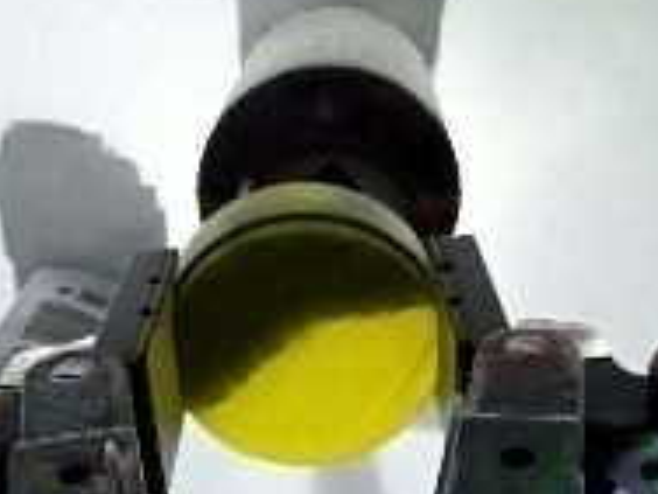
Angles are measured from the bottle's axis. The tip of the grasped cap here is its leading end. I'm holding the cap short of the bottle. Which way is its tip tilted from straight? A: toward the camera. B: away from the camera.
A
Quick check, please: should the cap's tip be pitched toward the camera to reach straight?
No
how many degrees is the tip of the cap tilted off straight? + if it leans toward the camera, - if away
+6°
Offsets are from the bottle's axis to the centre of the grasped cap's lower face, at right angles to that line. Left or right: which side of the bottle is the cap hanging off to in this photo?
left
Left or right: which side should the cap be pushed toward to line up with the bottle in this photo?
right
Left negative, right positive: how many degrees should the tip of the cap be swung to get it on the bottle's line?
4°
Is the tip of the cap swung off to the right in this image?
No.
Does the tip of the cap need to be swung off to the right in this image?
Yes.
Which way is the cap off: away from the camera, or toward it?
away
